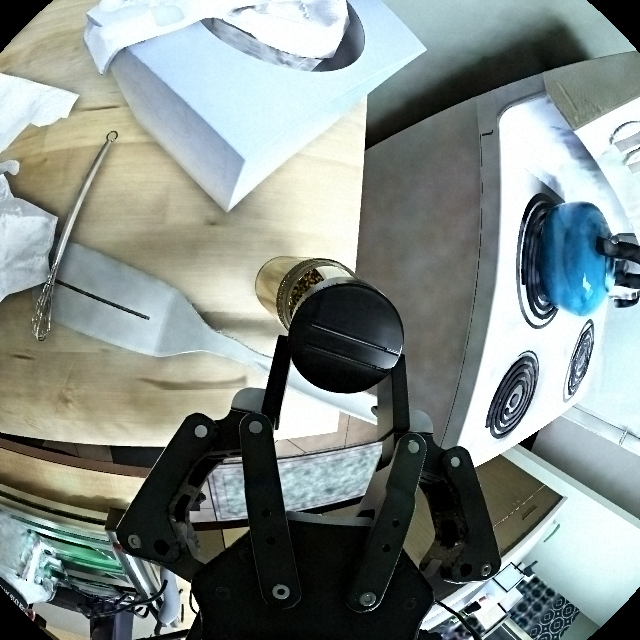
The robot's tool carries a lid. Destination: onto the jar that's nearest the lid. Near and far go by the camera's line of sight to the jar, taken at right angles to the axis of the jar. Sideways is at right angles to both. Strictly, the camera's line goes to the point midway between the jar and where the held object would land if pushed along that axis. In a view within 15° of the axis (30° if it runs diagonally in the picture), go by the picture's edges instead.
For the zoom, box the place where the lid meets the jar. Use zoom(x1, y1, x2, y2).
zoom(240, 180, 460, 400)
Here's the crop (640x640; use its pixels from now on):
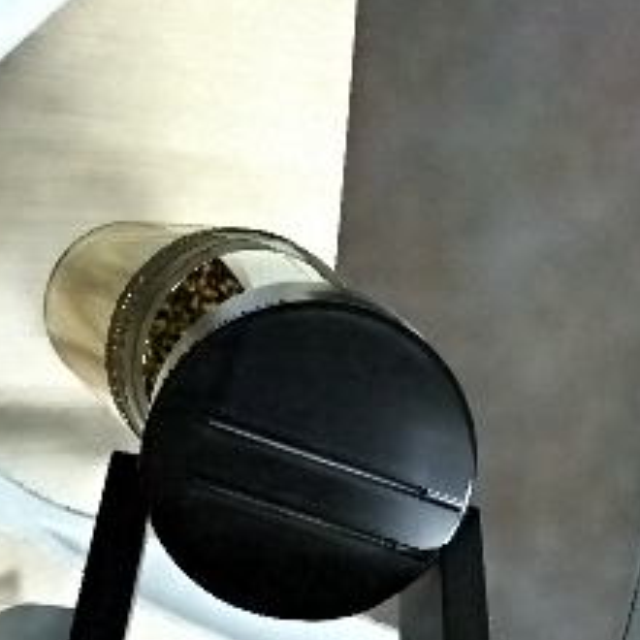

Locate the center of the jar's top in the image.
(256, 365)

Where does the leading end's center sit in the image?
(300, 431)

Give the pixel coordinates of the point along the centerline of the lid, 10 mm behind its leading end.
(305, 451)

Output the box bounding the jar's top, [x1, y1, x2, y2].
[131, 236, 368, 487]

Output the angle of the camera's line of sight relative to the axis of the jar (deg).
25

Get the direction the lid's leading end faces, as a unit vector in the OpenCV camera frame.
[-0.01, -0.27, 0.96]

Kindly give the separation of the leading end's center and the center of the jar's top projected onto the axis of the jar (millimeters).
12.6

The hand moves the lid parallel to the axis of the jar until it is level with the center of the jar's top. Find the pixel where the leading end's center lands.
(269, 413)

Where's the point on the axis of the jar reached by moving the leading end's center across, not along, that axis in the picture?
(287, 379)

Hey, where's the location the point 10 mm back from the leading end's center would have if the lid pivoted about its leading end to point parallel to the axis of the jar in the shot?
(328, 447)

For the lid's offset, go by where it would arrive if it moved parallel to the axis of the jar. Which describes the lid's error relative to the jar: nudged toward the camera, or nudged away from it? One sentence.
It's nudged away from the camera.

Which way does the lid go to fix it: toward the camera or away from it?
Toward the camera, 6.5 mm.

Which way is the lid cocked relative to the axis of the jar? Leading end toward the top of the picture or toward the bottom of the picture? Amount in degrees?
12° up

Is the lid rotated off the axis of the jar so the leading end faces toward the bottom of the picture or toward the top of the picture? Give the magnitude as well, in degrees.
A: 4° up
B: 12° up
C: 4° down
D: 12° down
B

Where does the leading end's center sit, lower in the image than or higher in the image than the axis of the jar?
lower

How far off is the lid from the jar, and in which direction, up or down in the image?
6.5 mm down

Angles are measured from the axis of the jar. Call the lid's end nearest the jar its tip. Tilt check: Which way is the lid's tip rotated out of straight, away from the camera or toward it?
The tip is rotated 17° away from the camera.

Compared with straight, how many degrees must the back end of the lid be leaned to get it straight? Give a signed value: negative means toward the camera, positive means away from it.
+17°
